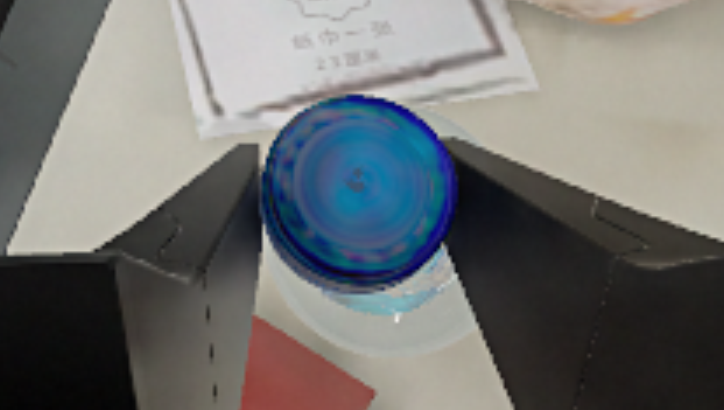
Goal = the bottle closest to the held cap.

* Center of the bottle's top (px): (401, 226)
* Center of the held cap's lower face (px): (349, 204)
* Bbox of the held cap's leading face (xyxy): [261, 121, 437, 295]
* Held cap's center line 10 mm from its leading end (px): (356, 190)
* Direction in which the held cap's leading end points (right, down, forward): [0.01, 0.34, 0.94]
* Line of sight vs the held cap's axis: 14°
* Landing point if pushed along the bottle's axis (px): (348, 204)

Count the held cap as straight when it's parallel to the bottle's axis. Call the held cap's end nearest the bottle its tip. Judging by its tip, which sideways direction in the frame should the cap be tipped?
Right

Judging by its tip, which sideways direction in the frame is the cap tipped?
Left

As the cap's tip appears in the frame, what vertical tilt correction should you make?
Tip tilted up

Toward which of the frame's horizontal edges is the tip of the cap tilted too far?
Toward the bottom edge

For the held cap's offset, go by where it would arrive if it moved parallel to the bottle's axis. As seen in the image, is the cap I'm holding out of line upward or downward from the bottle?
upward

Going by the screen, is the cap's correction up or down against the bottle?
The correction is down on the screen.

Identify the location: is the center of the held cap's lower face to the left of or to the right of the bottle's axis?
Left
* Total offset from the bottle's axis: 11.2 mm
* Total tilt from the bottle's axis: 14°
